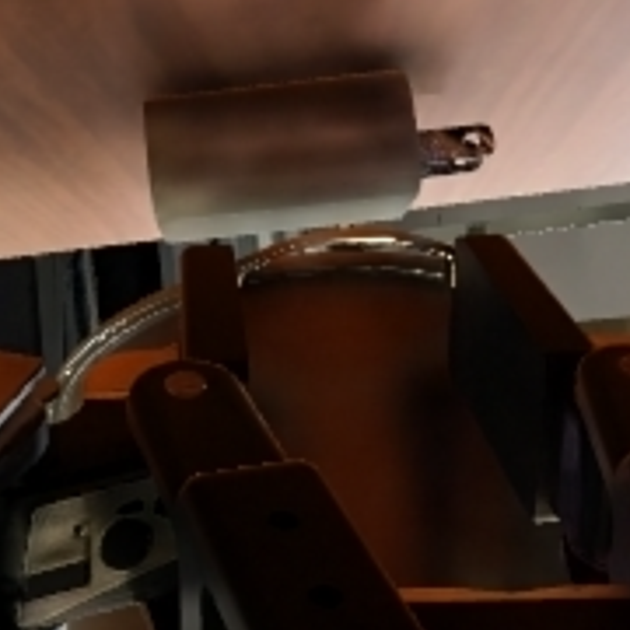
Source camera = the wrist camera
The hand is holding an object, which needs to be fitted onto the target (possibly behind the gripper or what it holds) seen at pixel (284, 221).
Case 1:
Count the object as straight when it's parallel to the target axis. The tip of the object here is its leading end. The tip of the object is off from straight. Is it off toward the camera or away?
away
